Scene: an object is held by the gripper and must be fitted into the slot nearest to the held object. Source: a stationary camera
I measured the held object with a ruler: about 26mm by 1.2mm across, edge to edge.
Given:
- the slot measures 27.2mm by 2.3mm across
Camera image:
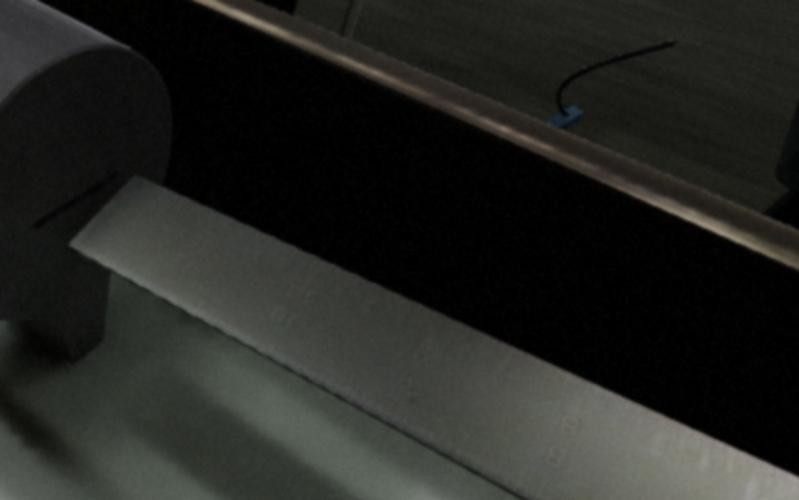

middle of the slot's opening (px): (76, 200)
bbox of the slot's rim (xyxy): [33, 171, 115, 230]
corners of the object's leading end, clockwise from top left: (134, 173), (135, 177), (67, 248), (66, 245)
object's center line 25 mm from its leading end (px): (187, 252)
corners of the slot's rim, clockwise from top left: (33, 223), (115, 171), (115, 179), (34, 230)
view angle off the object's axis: 56°
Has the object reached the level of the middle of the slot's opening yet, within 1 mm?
no
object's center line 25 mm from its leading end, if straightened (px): (181, 263)
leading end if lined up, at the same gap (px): (101, 217)
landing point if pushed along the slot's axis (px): (77, 192)
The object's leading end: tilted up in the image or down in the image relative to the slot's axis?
down
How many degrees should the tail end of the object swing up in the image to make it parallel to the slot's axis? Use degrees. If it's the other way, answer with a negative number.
-6
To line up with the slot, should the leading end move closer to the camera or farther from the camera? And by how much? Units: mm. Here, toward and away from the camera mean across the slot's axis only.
1.4 mm farther
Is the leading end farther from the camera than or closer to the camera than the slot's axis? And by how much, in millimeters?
1.4 mm closer
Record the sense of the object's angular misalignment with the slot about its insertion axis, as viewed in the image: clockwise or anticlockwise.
anticlockwise
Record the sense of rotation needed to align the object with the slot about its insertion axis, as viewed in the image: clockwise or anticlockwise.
clockwise
